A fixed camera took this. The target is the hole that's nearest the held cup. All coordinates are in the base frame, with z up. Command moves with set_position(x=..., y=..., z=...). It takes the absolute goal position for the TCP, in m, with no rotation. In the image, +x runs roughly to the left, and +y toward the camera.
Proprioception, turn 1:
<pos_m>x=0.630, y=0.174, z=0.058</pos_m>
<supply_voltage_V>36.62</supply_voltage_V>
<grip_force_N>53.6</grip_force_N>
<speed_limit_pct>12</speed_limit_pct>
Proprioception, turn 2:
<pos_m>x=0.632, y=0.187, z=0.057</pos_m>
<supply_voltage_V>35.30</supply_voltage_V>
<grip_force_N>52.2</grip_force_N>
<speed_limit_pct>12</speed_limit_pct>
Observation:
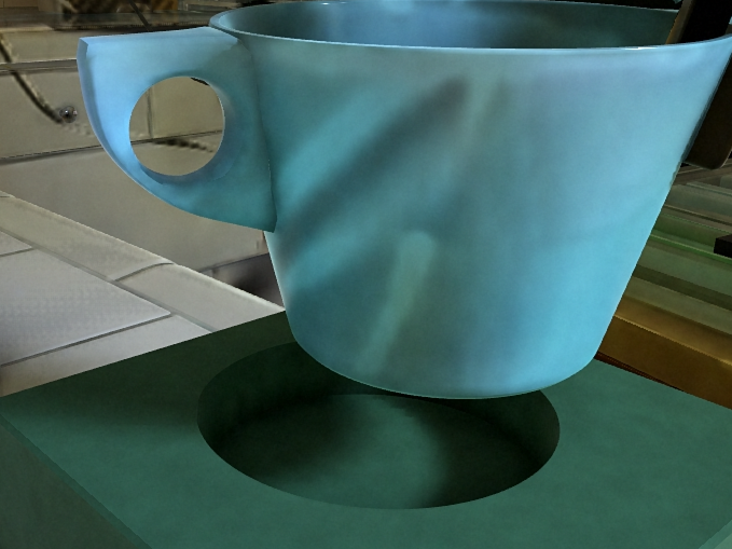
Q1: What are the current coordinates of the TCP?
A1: x=0.632, y=0.187, z=0.057
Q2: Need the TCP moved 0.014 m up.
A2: set_position(x=0.632, y=0.187, z=0.071)
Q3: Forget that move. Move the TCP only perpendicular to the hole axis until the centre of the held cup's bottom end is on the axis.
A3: set_position(x=0.646, y=0.195, z=0.057)
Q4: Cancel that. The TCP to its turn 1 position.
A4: set_position(x=0.630, y=0.174, z=0.058)
